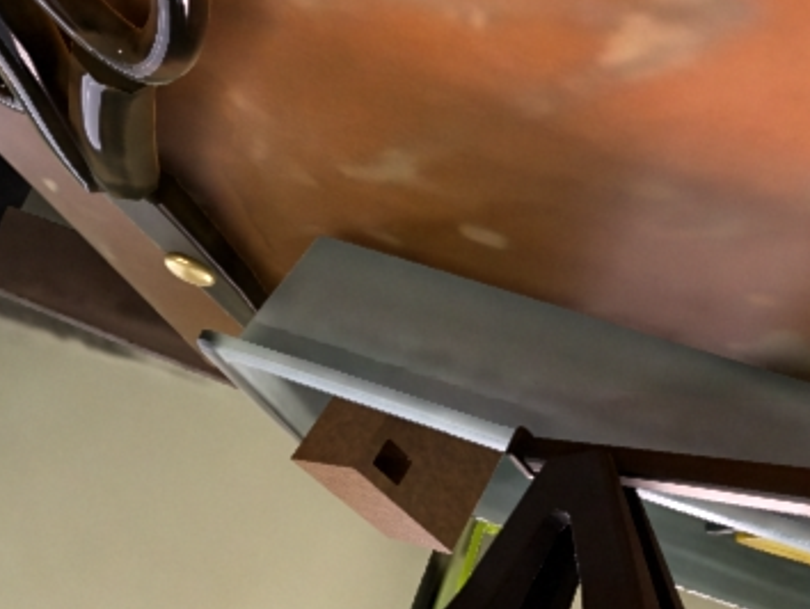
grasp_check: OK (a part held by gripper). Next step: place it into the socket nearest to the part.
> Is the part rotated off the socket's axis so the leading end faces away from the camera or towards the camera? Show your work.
If it were straight, the part would be seen about 50° from end-on
It's seen about 48° from end-on
Its rear end leans 50 - 48 = 2° towards the camera, so its leading end points away from the camera
Answer: Away
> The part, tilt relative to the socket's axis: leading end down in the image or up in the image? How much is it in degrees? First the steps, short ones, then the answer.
Leading end at [521, 451]
50 mm back along its center line: [729, 480]
If it were straight, that would be at [734, 471]
The difference has a component of 9.7 px down in the image
At about 5.64 px/mm, that's 9.7 / 5.64 = 1.7 mm
Its rear end leans asin(1.7 / 50) = 2° that way, so its leading end points up in the image
Answer: Up, 2°
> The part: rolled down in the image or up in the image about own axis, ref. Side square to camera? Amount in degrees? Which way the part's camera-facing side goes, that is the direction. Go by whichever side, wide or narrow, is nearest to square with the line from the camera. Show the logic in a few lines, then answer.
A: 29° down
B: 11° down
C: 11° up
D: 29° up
Across its leading end, its midline runs from [513, 466] to [529, 437]
Square to the camera, that would run from [519, 468] to [523, 434]
So it's rolled about 29° up in the image
Answer: D
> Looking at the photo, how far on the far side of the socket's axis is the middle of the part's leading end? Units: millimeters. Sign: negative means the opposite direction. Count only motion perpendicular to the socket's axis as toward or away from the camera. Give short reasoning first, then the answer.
Leading end at [521, 451], socket at [393, 462]
Gap along the axis ≈ 54.8 mm
Pushed straight in, it lands at [377, 438]
Its miss has a component of 19.0 px towards the camera
Scale that way ≈ 2.72 px/mm
Offset = 19.0 / 2.72 = 7.0 mm
Answer: -7.0
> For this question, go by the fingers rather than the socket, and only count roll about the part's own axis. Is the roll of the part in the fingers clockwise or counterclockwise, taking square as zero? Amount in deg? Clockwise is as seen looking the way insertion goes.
Clockwise, 6°
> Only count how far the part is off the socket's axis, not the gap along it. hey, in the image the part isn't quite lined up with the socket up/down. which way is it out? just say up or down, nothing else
up
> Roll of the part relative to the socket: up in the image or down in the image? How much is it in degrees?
Down, 1°
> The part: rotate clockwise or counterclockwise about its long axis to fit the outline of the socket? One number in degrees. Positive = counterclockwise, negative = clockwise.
-1
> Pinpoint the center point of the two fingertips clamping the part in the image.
[588, 463]
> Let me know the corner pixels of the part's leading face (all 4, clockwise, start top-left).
[516, 423], [540, 451], [526, 479], [500, 452]
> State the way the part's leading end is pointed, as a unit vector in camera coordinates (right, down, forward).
[-0.70, -0.06, 0.71]
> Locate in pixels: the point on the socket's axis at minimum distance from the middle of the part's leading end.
[537, 481]
